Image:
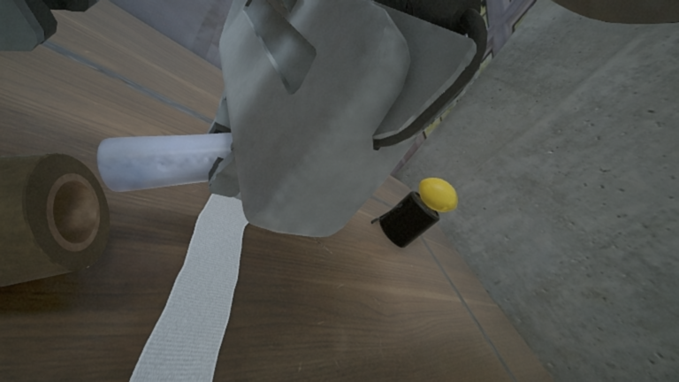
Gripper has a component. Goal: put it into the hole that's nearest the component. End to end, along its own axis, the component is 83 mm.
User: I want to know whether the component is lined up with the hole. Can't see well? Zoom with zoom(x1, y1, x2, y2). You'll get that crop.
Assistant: zoom(0, 40, 260, 300)
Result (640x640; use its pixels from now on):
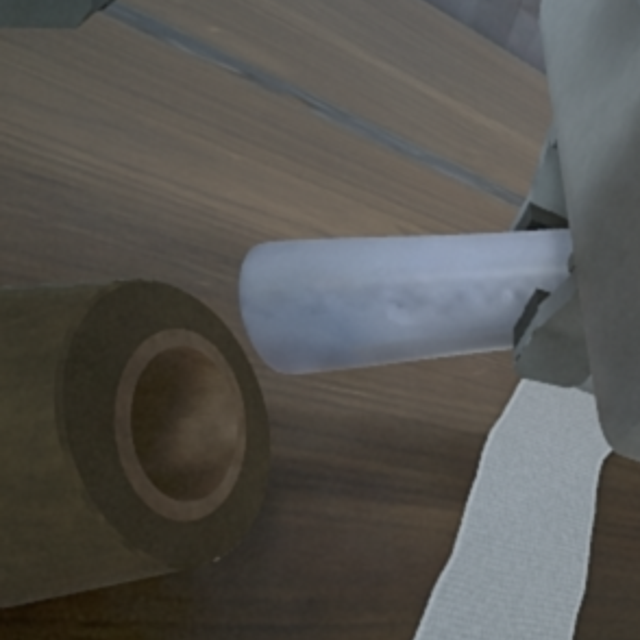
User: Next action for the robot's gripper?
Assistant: Shift the component 23.6 mm down in the image and 13.2 mm closer to the camera. Then guide it straight in.
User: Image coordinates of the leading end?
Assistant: (276, 308)
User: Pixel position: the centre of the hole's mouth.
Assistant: (190, 422)
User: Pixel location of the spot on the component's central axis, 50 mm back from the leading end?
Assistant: (511, 290)
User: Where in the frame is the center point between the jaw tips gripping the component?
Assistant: (536, 311)
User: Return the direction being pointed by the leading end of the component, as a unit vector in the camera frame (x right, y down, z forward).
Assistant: [-0.91, 0.15, -0.39]
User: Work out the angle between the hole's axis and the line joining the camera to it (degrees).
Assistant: 63.9 degrees
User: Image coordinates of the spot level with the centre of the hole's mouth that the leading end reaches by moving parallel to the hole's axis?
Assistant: (201, 314)
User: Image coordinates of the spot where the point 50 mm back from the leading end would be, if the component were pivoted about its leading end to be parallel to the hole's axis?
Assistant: (511, 291)
